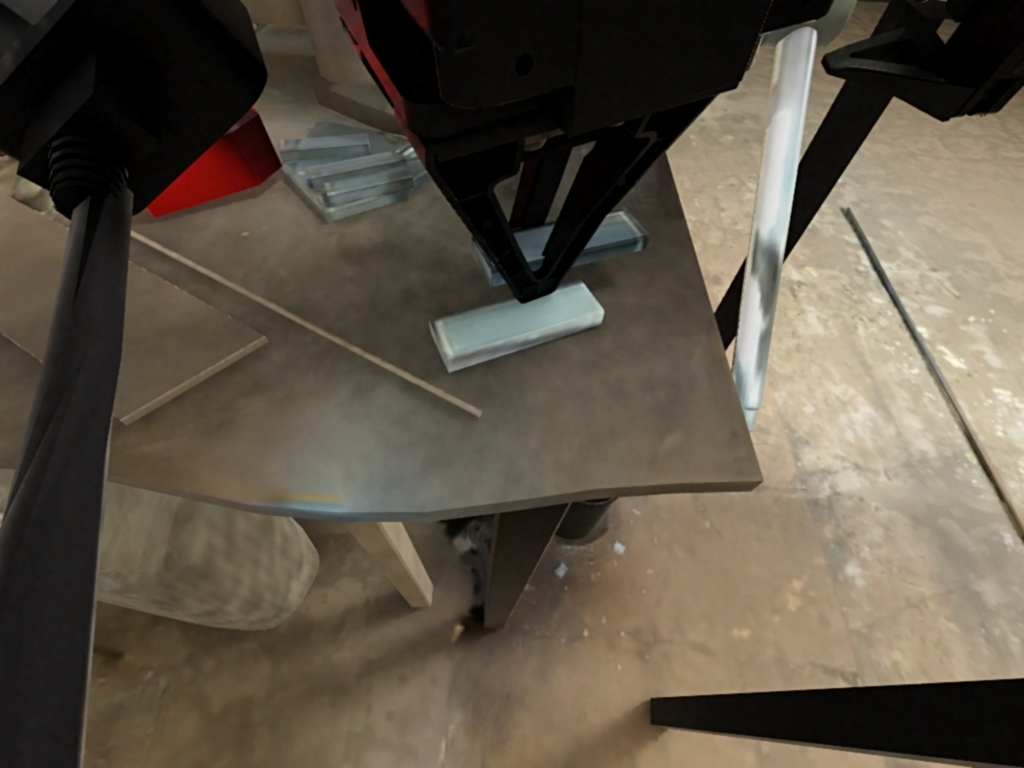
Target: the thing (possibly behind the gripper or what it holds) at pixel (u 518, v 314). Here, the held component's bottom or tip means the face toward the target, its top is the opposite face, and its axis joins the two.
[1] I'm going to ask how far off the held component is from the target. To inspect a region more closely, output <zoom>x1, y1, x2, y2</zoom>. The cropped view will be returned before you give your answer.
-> <zoom>310, 80, 720, 490</zoom>
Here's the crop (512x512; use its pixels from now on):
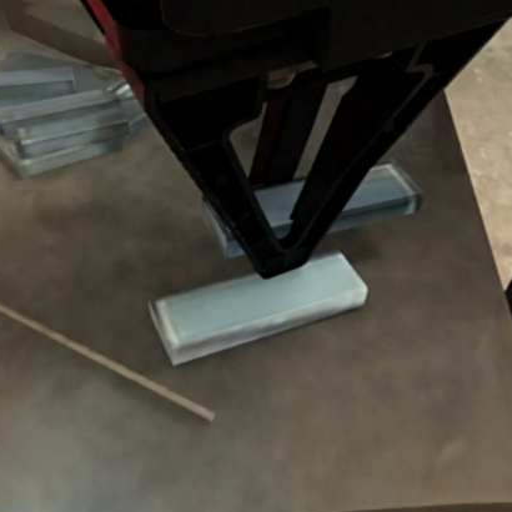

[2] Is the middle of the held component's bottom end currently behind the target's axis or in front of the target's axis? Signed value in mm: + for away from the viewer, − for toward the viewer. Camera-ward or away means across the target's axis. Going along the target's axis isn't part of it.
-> 24.4

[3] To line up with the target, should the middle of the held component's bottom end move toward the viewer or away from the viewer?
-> toward

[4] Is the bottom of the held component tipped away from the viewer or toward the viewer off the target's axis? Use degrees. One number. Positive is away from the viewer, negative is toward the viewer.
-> 1

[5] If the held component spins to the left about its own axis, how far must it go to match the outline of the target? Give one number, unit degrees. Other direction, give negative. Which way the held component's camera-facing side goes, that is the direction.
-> 1

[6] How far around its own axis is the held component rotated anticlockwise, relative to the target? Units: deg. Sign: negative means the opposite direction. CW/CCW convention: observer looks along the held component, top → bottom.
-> 1

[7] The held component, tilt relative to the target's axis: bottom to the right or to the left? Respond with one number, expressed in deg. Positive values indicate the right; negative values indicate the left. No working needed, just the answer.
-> -4

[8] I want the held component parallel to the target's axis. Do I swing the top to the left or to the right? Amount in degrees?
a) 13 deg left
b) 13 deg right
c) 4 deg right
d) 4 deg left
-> d
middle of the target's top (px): [259, 293]
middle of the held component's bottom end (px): [312, 213]
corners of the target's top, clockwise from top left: [146, 297], [335, 245], [368, 289], [170, 350]
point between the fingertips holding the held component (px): [263, 240]
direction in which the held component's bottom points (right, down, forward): [-0.11, 0.56, 0.82]
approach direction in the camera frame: [-0.04, 0.58, 0.81]
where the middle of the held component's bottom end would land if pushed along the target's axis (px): [308, 240]
